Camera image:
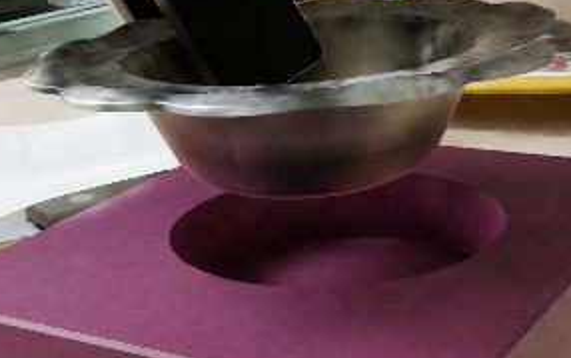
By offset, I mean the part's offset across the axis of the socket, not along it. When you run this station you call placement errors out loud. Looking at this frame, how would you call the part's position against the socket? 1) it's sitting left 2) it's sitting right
1
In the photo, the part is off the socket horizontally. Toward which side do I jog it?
The right side
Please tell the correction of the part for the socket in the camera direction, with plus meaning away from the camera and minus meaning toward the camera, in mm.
+4.0 mm
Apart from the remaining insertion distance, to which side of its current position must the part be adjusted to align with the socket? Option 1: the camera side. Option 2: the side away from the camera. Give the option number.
2
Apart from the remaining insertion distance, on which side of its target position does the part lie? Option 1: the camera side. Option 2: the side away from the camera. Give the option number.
1
